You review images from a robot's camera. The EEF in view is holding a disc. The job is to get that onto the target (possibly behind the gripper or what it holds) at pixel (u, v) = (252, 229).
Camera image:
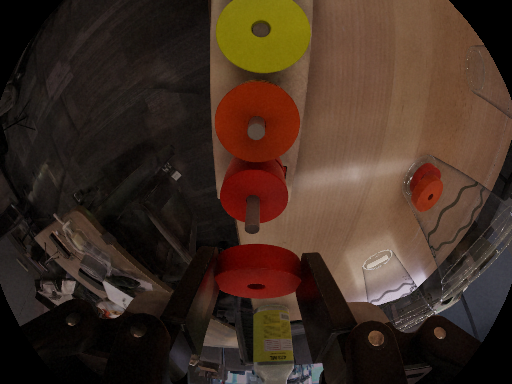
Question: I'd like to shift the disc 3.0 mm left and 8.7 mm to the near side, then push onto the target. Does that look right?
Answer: Not yet. Swing the disc's rear end 6 degrees to the near side, pivoting on its leading end. Then make that move, and push it straight on.

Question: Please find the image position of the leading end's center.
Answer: (258, 265)

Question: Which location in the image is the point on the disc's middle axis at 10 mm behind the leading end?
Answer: (257, 286)

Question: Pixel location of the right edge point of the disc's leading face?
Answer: (299, 265)

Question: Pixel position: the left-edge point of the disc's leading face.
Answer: (216, 262)

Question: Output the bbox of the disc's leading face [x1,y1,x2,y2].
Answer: [215, 243, 300, 280]

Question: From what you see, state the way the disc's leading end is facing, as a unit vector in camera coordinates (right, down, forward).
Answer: [0.03, -0.66, 0.75]

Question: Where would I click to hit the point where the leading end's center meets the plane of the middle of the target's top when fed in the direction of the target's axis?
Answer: (258, 241)
